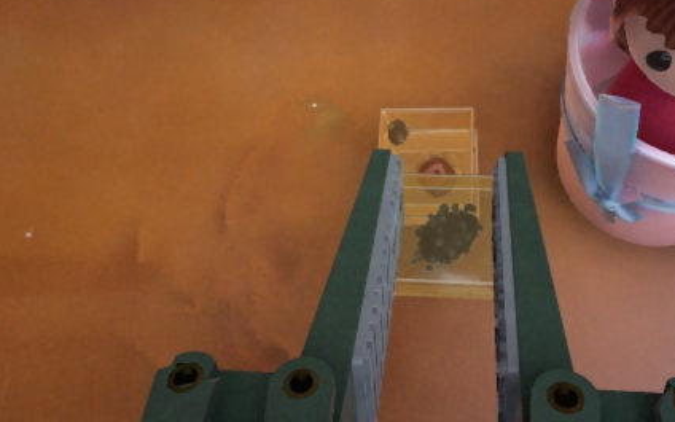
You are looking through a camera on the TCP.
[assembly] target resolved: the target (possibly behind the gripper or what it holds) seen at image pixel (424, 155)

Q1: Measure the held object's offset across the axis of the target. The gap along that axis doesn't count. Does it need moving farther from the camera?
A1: Yes.

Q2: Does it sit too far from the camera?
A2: No.

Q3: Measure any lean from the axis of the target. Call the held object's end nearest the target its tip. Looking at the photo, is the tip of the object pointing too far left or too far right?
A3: It's pointing too far left.

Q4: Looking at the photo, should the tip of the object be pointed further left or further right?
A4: It should be pointed further right.
